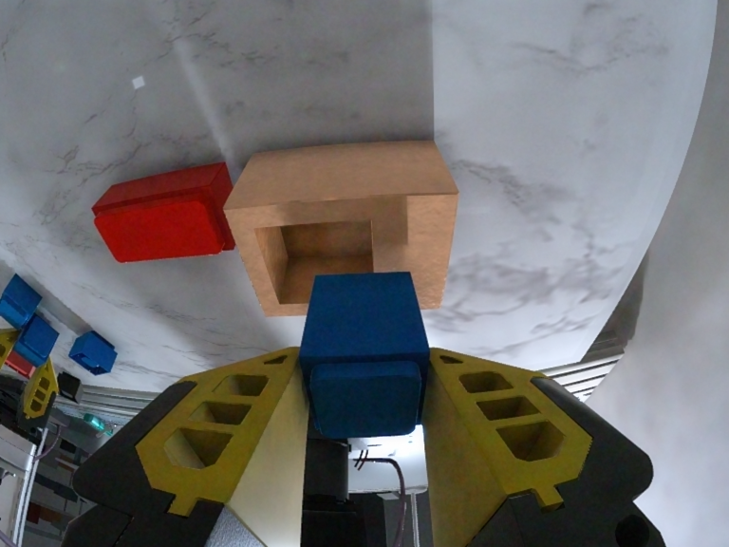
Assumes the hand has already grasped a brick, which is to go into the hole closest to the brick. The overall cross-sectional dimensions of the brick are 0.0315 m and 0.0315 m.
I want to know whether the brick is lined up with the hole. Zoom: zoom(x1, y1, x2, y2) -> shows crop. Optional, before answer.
zoom(200, 170, 540, 510)
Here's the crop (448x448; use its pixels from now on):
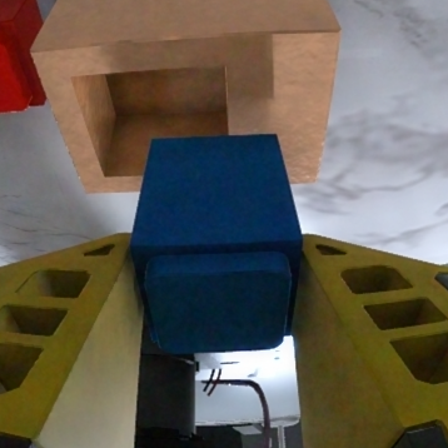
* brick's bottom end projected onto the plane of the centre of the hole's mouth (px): (215, 166)
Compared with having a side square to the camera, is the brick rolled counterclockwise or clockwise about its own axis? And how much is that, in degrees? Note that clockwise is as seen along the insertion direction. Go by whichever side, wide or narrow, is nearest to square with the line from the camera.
1° counterclockwise
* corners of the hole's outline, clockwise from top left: (69, 76), (226, 65), (231, 171), (104, 177)
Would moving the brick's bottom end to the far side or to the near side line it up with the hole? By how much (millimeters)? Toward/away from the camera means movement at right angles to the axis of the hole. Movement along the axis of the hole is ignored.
14 mm to the near side
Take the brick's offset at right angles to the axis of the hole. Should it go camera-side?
Yes.
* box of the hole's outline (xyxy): [69, 65, 231, 177]
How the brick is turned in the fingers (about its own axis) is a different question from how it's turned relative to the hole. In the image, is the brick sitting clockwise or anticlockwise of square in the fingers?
anticlockwise
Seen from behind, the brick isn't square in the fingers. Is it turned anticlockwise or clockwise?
anticlockwise
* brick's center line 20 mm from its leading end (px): (217, 237)
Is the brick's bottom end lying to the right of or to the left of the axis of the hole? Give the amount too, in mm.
16 mm right
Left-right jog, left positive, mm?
16 mm
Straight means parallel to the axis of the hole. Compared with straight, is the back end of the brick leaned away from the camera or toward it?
Toward the camera
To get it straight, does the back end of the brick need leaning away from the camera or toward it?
Away from the camera
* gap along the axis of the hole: 7 mm
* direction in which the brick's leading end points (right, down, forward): [-0.01, -0.50, 0.86]
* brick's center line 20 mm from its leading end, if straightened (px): (218, 251)
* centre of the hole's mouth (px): (156, 128)
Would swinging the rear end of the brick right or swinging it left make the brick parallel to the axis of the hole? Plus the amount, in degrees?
1° right
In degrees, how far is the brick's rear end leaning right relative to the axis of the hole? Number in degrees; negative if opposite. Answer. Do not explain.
-1
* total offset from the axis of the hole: 21 mm
